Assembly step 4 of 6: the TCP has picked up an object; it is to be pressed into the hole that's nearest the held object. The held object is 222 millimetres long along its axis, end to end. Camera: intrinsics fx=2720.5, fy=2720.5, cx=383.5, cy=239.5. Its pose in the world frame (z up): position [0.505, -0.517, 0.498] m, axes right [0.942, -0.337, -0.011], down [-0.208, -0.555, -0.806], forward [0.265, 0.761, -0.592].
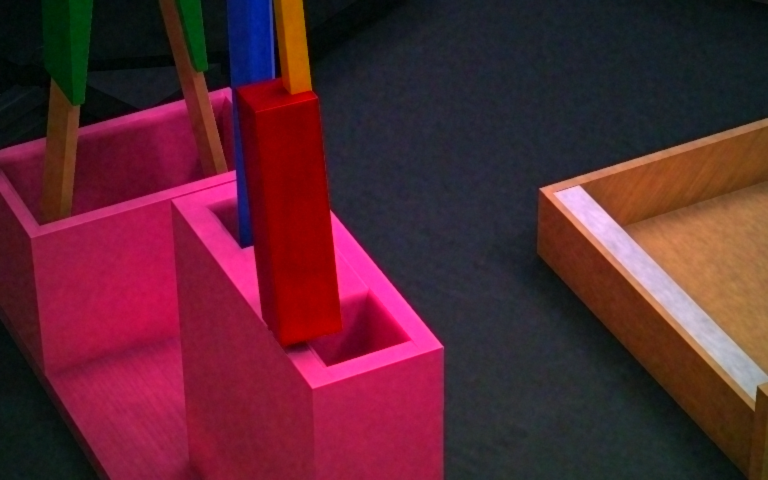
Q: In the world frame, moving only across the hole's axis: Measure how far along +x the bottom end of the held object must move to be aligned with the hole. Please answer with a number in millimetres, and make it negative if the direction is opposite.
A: 11
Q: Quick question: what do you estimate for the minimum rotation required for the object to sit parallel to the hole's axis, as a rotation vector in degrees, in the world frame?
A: [9, 1, 0]
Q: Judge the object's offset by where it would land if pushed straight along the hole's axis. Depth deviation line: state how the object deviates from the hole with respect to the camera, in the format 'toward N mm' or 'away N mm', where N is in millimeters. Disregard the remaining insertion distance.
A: toward 3 mm
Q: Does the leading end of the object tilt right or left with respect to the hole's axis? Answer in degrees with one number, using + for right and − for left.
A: 4
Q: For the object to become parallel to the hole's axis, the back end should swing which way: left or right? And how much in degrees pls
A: Right, 4°
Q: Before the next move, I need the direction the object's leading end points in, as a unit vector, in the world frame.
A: [0.02, -0.16, -0.99]
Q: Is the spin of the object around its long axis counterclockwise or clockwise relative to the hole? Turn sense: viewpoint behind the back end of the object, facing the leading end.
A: Clockwise
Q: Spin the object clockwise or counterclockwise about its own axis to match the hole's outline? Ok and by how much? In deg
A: Counterclockwise, 5°
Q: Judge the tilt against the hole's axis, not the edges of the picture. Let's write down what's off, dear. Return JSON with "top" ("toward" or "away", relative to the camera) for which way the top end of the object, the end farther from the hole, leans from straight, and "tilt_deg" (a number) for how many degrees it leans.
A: {"top": "away", "tilt_deg": 9}
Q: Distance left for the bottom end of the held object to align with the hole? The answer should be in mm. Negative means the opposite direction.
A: -10
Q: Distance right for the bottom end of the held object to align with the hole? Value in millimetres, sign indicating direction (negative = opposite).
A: 10
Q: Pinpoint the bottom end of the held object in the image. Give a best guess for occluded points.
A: [302, 325]
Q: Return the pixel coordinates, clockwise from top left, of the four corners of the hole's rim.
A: [284, 314], [368, 288], [409, 339], [324, 366]
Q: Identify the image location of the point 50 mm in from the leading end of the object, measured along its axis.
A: [280, 132]
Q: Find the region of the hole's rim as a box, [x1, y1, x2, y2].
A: [284, 288, 409, 366]
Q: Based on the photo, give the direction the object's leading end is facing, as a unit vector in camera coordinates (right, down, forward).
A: [0.08, 0.88, 0.47]
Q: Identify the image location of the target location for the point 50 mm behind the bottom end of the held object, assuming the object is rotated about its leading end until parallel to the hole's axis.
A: [295, 148]
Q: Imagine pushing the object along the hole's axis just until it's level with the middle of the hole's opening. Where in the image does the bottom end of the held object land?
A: [302, 335]
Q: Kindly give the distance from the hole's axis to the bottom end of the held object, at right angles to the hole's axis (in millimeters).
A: 11 mm
